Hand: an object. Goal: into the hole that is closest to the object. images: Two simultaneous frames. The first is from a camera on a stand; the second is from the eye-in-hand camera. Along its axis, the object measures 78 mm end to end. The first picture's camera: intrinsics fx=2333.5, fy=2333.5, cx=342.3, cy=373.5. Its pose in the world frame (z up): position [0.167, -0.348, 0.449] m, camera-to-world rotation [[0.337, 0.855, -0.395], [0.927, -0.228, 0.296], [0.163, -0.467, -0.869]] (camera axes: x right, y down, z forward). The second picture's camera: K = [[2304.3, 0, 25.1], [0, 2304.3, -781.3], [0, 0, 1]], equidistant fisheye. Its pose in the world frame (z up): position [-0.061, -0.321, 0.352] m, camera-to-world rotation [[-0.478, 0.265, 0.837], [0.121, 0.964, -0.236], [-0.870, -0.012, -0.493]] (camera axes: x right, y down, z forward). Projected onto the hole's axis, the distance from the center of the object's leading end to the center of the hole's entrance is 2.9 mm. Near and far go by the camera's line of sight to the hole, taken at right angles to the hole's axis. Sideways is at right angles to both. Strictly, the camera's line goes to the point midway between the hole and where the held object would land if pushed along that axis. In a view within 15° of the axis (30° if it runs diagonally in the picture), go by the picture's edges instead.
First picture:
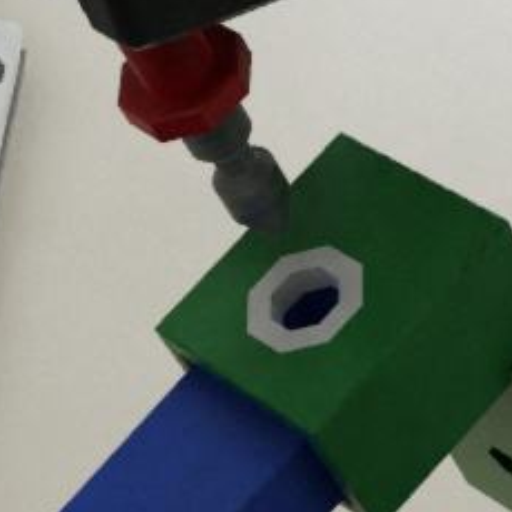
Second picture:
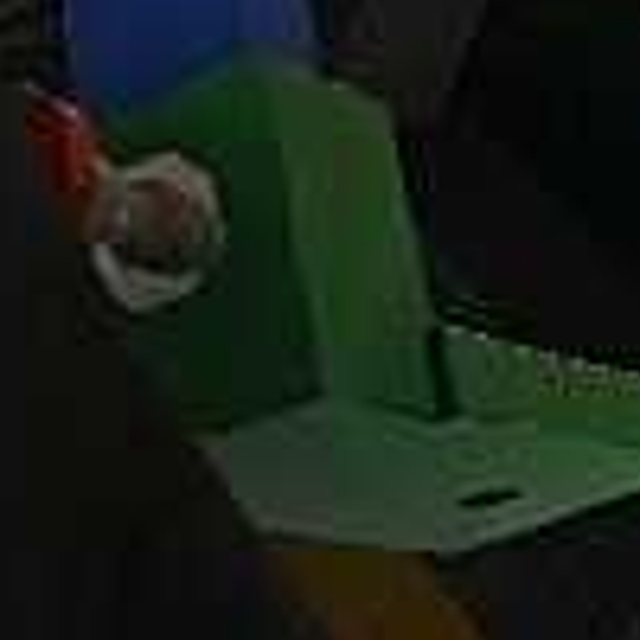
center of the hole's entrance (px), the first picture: (305,298)
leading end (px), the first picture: (275,223)
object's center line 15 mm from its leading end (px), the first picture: (208,117)
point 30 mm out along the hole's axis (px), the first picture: (164,78)
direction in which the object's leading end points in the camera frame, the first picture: [0.36, 0.56, 0.75]
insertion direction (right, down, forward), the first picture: [0.36, 0.56, 0.74]
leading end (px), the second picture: (209,243)
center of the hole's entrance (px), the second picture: (154,232)
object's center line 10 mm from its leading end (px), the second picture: (115,213)
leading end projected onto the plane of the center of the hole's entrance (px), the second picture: (235,251)
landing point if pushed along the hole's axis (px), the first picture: (287,242)
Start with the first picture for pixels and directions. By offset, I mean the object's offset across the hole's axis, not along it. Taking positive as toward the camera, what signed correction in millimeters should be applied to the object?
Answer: +7.2 mm
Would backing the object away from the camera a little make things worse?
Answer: Yes
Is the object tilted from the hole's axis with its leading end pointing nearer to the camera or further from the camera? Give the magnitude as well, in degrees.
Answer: 1° further
